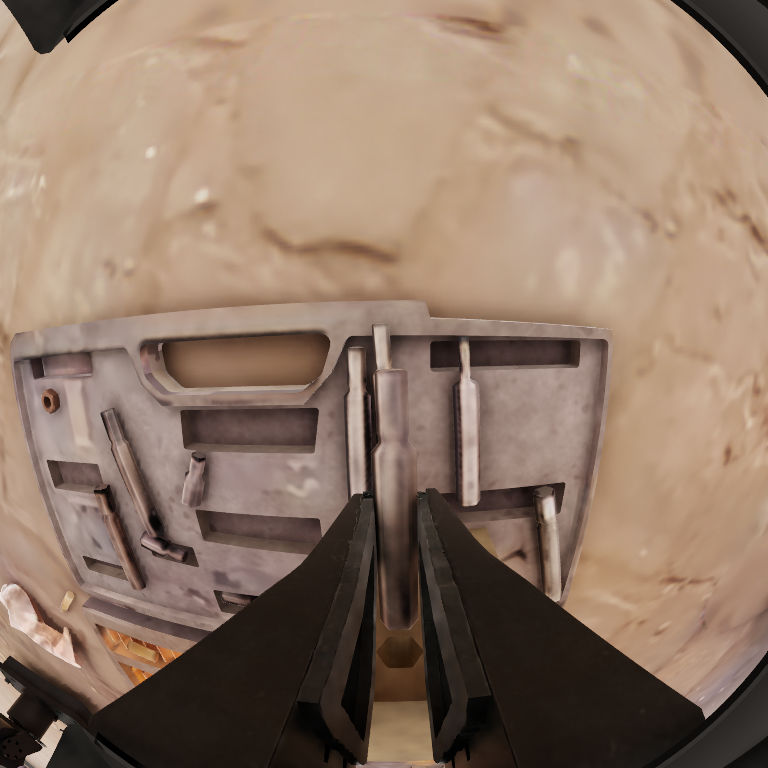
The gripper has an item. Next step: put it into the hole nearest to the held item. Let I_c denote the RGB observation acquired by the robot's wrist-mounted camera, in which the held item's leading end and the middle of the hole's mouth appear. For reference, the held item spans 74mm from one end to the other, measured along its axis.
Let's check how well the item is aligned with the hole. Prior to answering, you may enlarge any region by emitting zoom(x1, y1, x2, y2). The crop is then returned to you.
zoom(310, 470, 520, 680)
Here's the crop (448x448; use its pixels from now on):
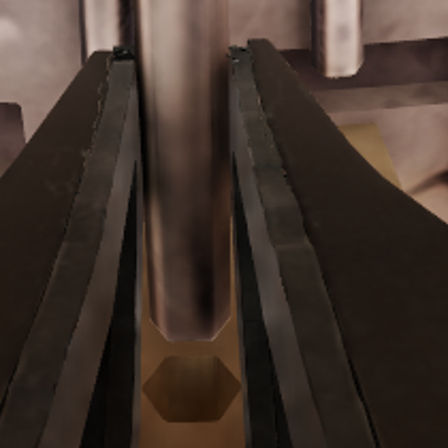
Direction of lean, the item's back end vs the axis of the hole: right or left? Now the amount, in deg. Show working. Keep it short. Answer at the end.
Leading end at (190, 322)
30 mm back along its center line: (185, 145)
If it were straight, that would be at (185, 158)
The difference has a component of 0.4 px left
At about 8.25 px/mm, that's 0.4 / 8.25 = 0.0 mm
Its back end leans asin(0.0 / 30) = 0° that way
=> 0°
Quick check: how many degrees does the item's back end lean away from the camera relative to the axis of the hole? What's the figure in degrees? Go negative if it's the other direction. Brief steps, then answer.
If it were straight, the item would be seen about 42° from end-on
It's seen about 48° from end-on
Its back end leans 48 - 42 = 6° away from the camera, so its leading end points towards the camera
=> +6
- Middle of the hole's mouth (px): (191, 387)
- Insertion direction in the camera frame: [0.04, 0.98, 0.20]
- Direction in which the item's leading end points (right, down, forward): [0.04, 0.99, 0.10]
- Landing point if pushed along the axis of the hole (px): (192, 389)
